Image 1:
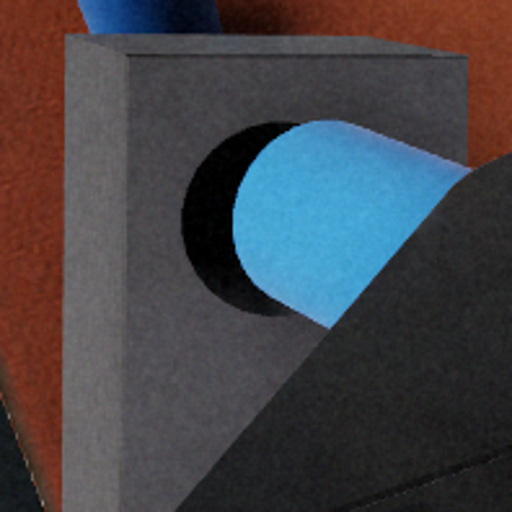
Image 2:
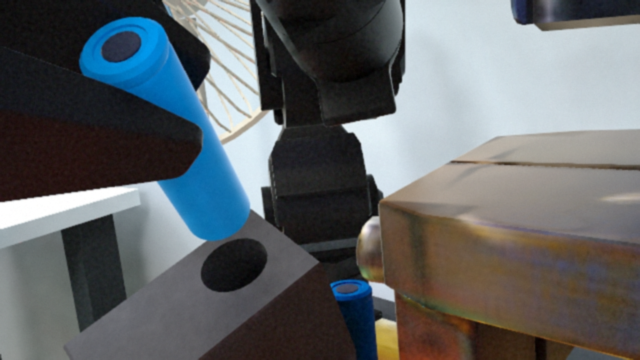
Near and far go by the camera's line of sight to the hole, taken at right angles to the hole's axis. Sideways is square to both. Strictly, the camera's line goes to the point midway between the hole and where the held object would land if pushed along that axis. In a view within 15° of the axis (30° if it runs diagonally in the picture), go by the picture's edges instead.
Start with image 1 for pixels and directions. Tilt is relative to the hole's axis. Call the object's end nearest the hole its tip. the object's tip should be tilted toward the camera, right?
no
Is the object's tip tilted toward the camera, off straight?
Yes.
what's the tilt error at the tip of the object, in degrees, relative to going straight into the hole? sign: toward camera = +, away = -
+15°
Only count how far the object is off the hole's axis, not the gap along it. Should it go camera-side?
No.
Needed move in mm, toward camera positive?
-1.8 mm
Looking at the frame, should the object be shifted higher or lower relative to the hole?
Lower
